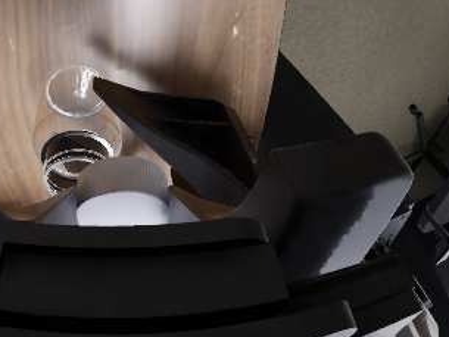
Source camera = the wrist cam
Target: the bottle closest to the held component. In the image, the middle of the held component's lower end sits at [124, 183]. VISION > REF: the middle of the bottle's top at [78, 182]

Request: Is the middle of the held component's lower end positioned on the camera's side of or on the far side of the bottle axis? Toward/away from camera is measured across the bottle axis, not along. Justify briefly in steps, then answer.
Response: Leading end at [124, 183], bottle at [78, 182]
Gap along the axis ≈ 15.8 mm
Pushed straight on, it lands at [120, 158]
Its miss has a component of 21.4 px towards the camera
Scale that way ≈ 1.45 px/mm
Offset = 21.4 / 1.45 = 14.8 mm
Answer: camera's side

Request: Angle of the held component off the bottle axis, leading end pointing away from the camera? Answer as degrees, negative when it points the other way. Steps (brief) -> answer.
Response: Leading end at [124, 183]
10 mm back along its center line: [125, 202]
If it were straight, that would be at [127, 201]
The difference has a component of 1.2 px away from the camera
At about 1.49 px/mm, that's 1.2 / 1.49 = 0.8 mm
Its back end leans asin(0.8 / 10) = 5° that way, so its leading end points towards the camera
Answer: -5

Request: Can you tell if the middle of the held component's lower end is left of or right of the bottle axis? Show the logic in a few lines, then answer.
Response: Leading end at [124, 183], bottle at [78, 182]
Gap along the axis ≈ 15.8 mm
Pushed straight on, it lands at [120, 158]
Its miss has a component of 44.4 px right
Scale that way ≈ 2.21 px/mm
Offset = 44.4 / 2.21 = 20.1 mm
Answer: right
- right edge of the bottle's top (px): [113, 180]
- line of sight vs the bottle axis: 48 deg
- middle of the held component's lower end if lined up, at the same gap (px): [78, 207]
